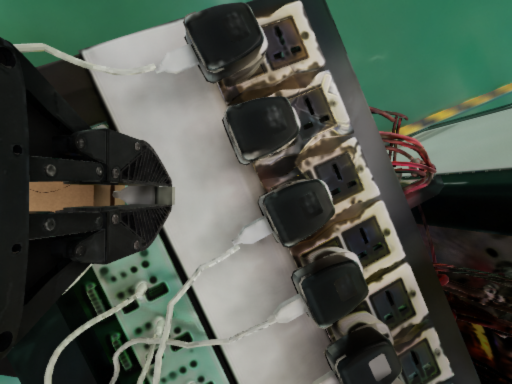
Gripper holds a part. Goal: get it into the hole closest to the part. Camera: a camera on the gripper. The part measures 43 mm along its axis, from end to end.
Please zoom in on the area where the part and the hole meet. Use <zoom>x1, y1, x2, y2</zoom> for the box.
<zoom>80, 120, 200, 240</zoom>
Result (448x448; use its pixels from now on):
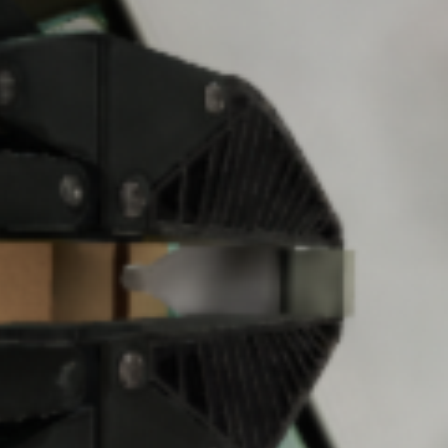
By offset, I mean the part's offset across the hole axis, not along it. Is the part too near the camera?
Yes
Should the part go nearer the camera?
No
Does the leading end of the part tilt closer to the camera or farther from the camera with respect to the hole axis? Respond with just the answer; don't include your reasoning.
Farther
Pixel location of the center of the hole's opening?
[121, 286]
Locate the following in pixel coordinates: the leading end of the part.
[129, 277]
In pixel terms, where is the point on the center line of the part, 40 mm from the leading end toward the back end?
[333, 282]
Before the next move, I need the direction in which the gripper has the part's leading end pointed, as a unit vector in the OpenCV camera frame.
[-0.99, -0.02, 0.14]
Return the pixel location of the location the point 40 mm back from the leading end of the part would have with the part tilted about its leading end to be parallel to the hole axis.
[353, 280]
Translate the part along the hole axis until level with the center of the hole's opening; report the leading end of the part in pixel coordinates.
[108, 277]
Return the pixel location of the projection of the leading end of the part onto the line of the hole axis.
[141, 287]
